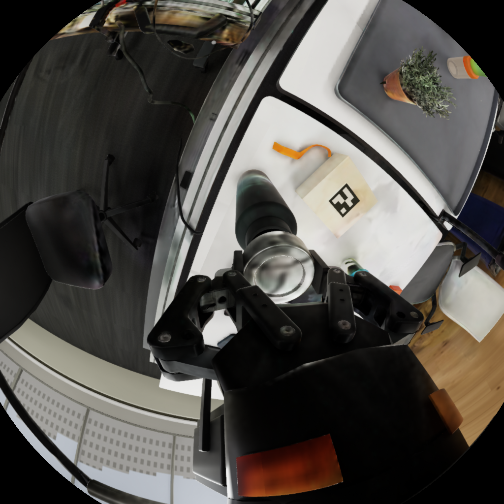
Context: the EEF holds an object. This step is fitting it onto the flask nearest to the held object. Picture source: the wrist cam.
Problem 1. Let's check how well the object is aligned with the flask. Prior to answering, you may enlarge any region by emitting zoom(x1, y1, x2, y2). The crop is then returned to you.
zoom(220, 190, 330, 300)
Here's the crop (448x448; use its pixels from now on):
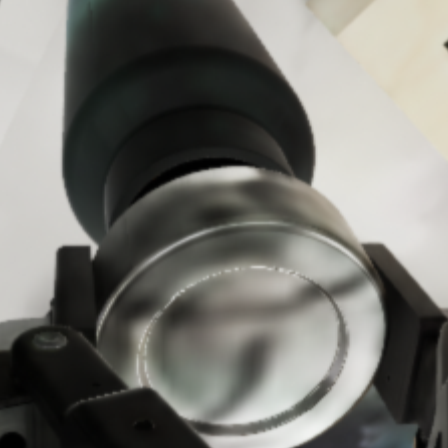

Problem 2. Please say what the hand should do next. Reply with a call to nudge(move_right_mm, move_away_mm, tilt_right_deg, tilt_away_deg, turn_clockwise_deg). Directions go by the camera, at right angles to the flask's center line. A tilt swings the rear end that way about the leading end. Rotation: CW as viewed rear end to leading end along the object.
nudge(-0.2, 5.2, -1, 1, 0)

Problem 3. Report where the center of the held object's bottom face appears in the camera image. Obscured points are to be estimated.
(225, 292)

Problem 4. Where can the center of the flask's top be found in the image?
(210, 239)

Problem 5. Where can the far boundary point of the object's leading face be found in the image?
(252, 391)

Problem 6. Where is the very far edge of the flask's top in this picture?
(232, 318)

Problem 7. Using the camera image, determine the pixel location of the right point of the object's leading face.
(358, 254)

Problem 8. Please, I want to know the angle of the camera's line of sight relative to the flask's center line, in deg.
33°

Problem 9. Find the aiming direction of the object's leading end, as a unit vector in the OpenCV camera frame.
[-0.07, -0.51, 0.86]

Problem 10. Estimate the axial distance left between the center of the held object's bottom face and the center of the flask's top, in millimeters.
28.7 mm

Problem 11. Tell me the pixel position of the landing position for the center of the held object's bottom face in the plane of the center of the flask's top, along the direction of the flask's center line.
(206, 221)

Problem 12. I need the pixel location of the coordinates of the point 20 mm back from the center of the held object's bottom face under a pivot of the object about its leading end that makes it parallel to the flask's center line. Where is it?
(242, 354)
